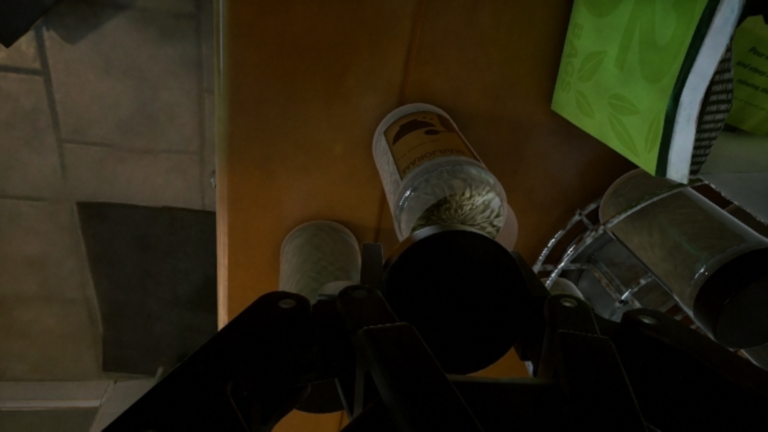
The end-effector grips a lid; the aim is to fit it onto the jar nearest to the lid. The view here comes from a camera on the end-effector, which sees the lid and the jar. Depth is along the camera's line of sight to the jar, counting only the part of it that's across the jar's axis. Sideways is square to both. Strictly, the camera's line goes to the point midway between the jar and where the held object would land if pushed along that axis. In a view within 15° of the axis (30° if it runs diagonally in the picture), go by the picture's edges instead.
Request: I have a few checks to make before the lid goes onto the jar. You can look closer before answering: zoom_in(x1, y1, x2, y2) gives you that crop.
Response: zoom_in(310, 110, 580, 380)
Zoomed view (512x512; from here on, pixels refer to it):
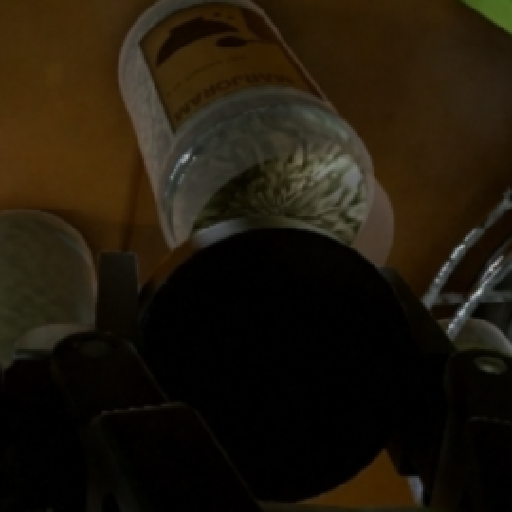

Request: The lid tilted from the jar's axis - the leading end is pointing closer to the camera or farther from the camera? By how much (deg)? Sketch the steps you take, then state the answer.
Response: Leading end at x=259, y=347
10 mm back along its center line: x=272, y=365
If it were straight, that would be at x=275, y=388
The difference has a component of 18.3 px closer to the camera
At about 4.6 px/mm, that's 18.3 / 4.6 = 4.0 mm
Its rear end leans asin(4.0 / 10) = 24° that way, so its leading end points farther from the camera
Final answer: farther, 24 deg

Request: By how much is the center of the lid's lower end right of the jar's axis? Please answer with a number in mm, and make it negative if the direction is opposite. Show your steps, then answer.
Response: Leading end at x=259, y=347, jar at x=274, y=216
Gap along the axis ≈ 32.2 mm
Pushed straight on, it lands at x=218, y=240
Its miss has a component of 61.8 px left
Scale that way ≈ 5.1 px/mm
Offset = 61.8 / 5.1 = 12.1 mm
Final answer: -12.1
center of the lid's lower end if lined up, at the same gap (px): x=326, y=319
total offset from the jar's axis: 12.1 mm
